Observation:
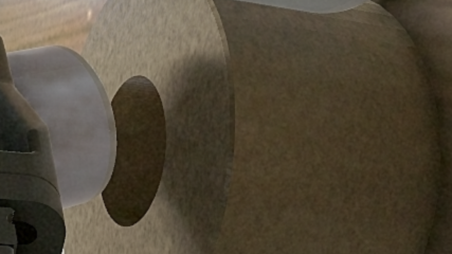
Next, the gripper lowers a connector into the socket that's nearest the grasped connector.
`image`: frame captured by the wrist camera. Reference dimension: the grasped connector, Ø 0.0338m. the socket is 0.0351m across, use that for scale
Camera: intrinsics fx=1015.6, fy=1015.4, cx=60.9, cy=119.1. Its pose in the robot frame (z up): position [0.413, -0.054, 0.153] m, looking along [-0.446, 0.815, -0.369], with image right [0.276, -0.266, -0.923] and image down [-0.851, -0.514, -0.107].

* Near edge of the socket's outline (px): (165, 155)
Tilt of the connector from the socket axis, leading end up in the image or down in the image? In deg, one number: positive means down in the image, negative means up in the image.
-16
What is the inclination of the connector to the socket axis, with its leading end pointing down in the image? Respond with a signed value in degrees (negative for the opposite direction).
-16
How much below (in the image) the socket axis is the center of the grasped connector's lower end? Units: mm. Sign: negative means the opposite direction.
-4
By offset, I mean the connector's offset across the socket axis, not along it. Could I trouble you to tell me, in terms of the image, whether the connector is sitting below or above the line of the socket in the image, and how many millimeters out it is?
Above, 4 mm
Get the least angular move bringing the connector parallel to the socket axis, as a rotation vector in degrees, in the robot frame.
[-20, 7, 0]
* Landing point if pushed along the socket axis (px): (162, 134)
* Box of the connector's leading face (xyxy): [23, 44, 118, 202]
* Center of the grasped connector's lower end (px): (68, 123)
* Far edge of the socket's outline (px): (99, 146)
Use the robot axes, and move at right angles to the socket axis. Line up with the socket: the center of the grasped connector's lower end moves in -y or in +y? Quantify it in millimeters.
+y, 11 mm
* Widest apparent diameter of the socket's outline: 152 px
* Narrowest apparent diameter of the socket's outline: 66 px
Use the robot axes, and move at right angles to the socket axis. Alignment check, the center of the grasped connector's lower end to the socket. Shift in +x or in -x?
-x
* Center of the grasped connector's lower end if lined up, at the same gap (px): (40, 141)
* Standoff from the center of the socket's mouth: 22 mm
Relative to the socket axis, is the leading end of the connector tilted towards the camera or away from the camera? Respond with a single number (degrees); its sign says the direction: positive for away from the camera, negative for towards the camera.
14
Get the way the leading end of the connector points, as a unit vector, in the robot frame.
[0.13, 0.34, -0.93]
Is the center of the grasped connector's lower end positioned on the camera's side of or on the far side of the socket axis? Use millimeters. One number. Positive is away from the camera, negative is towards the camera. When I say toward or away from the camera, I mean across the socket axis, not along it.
-15
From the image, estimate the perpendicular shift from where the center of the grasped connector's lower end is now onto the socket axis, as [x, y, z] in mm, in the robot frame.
[-11.4, 11.2, 0.0]
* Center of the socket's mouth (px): (130, 150)
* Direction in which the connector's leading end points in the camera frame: [0.81, -0.18, 0.56]
